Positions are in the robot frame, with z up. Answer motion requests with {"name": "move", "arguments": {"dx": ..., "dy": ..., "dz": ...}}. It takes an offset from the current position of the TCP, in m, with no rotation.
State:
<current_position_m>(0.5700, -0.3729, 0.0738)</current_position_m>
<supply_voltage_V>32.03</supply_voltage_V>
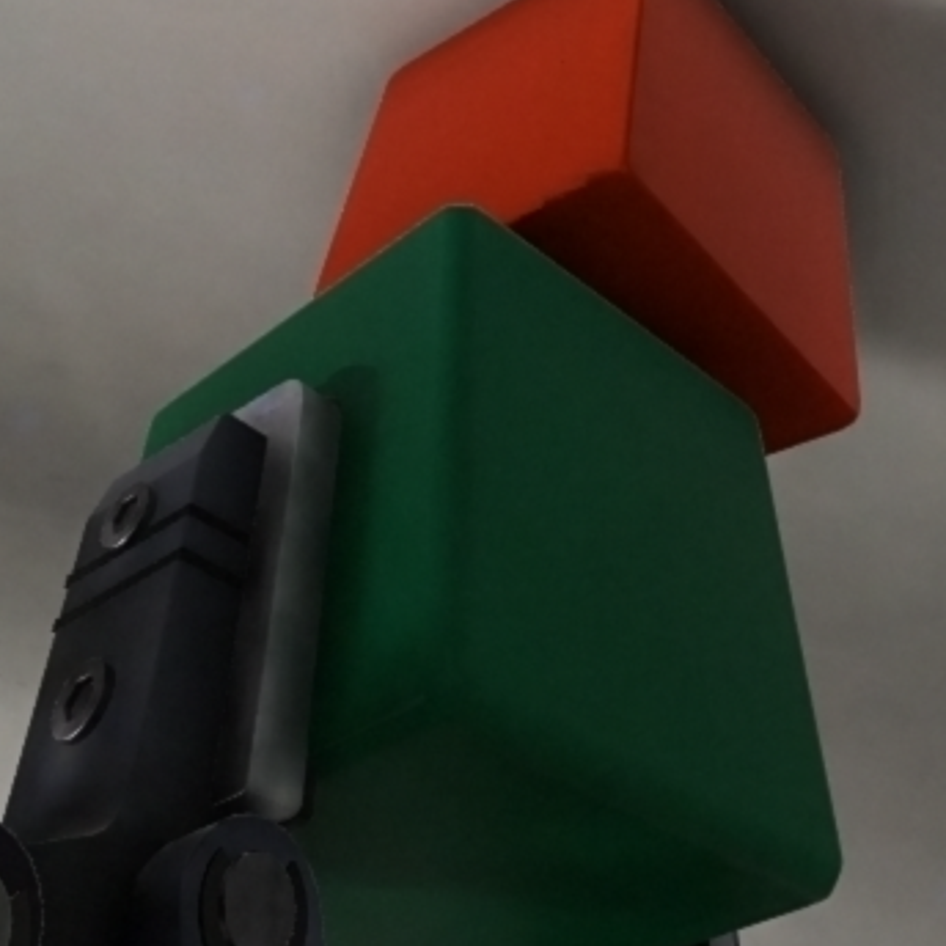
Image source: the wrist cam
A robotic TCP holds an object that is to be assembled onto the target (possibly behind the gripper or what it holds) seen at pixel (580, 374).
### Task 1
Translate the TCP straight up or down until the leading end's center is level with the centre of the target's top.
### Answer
{"name": "move", "arguments": {"dx": 0.0000, "dy": 0.0000, "dz": -0.0090}}
